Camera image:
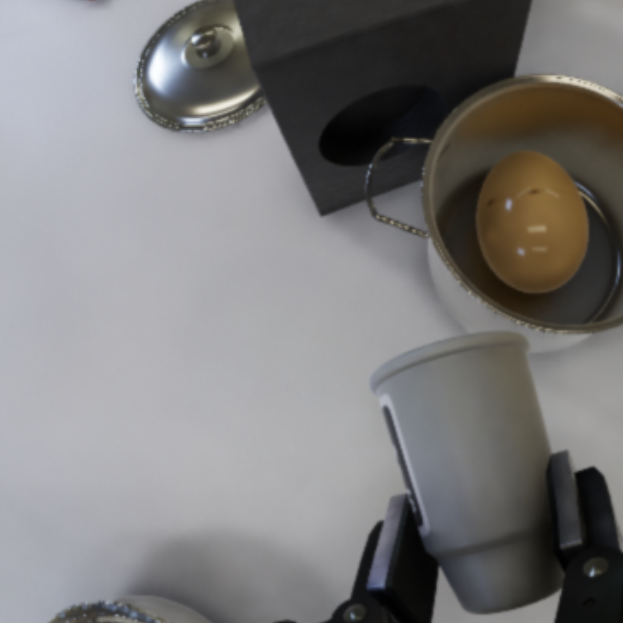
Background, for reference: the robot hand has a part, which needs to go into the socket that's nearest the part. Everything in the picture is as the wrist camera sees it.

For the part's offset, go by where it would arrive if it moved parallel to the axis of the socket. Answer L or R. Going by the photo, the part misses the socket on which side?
L
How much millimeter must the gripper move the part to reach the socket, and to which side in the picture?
10 mm to the right
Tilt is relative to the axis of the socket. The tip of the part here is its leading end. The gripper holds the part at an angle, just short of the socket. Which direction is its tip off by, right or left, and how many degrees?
Right, 7 degrees
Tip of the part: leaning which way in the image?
Right
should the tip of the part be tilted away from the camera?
no
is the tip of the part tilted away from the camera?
yes
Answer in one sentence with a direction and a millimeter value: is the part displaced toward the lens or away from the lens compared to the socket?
It is displaced 20 mm toward the lens.
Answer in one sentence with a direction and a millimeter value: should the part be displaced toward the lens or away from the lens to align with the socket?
It should be displaced 20 mm away from the lens.
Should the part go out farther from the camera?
Yes
